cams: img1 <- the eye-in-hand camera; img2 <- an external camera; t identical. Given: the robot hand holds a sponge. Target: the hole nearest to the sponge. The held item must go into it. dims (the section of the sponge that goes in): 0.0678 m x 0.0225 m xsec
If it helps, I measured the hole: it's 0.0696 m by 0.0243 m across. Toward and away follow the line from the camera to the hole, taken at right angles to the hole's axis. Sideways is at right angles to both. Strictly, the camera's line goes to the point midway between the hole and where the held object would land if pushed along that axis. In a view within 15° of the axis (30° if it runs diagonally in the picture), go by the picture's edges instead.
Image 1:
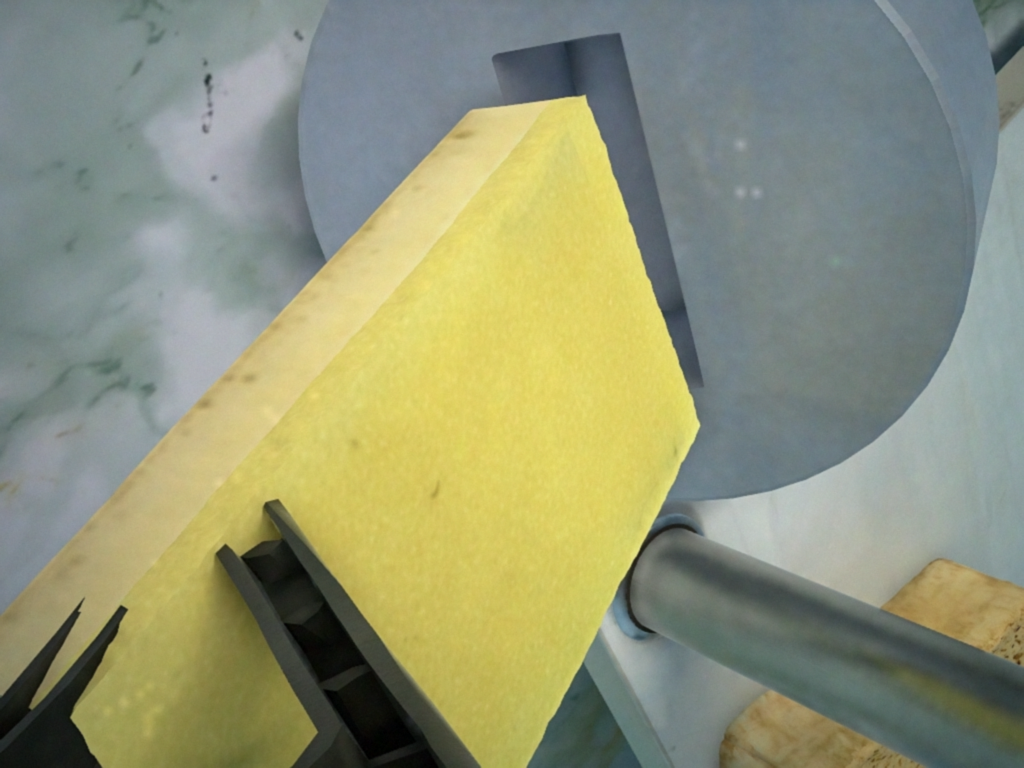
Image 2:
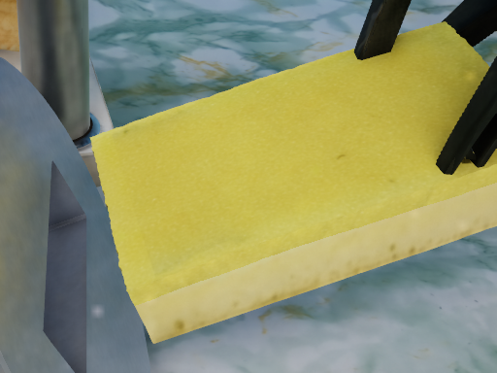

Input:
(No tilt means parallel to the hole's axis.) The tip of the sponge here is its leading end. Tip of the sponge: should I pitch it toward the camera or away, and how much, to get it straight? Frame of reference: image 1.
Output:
Away, 10°
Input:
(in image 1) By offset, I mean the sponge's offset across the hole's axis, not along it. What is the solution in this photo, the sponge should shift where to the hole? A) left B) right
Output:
A
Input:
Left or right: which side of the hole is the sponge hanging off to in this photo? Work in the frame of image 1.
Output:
right
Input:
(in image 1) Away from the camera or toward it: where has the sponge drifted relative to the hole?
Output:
Toward it
